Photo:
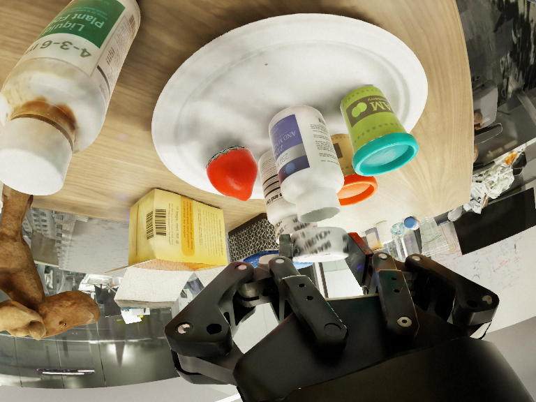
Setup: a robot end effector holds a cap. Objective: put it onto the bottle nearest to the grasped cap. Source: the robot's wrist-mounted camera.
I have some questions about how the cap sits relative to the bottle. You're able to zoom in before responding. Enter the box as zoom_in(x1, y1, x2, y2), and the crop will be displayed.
zoom_in(240, 180, 350, 290)
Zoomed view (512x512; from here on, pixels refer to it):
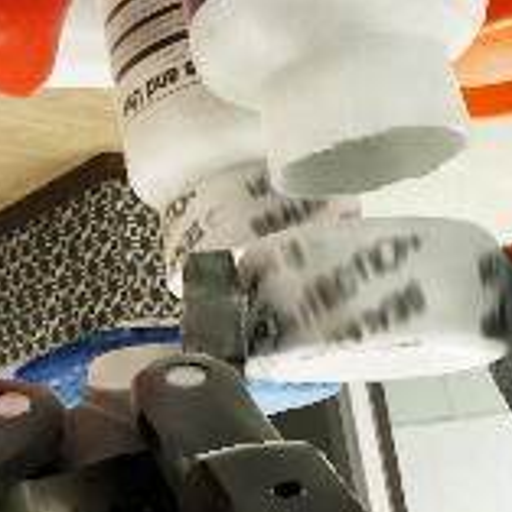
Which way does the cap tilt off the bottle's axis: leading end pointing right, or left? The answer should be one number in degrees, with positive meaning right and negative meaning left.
8
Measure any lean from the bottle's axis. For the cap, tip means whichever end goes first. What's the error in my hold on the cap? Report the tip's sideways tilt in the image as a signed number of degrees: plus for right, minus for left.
8°
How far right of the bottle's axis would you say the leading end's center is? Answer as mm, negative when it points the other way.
-3.6
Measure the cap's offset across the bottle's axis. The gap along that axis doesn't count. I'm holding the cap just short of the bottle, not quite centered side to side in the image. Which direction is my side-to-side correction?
Rightward.
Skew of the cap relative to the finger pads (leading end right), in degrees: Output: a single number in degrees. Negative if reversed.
0
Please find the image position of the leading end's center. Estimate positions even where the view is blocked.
(367, 246)
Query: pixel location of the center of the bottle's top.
(373, 164)
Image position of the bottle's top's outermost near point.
(367, 132)
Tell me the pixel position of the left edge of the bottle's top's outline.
(271, 188)
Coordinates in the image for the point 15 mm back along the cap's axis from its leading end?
(373, 348)
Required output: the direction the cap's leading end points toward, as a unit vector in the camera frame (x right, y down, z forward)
[-0.01, -0.93, 0.35]
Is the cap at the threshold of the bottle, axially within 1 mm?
No
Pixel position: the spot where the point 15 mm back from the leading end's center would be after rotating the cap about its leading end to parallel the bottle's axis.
(389, 346)
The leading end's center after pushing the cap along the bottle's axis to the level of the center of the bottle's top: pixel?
(351, 172)
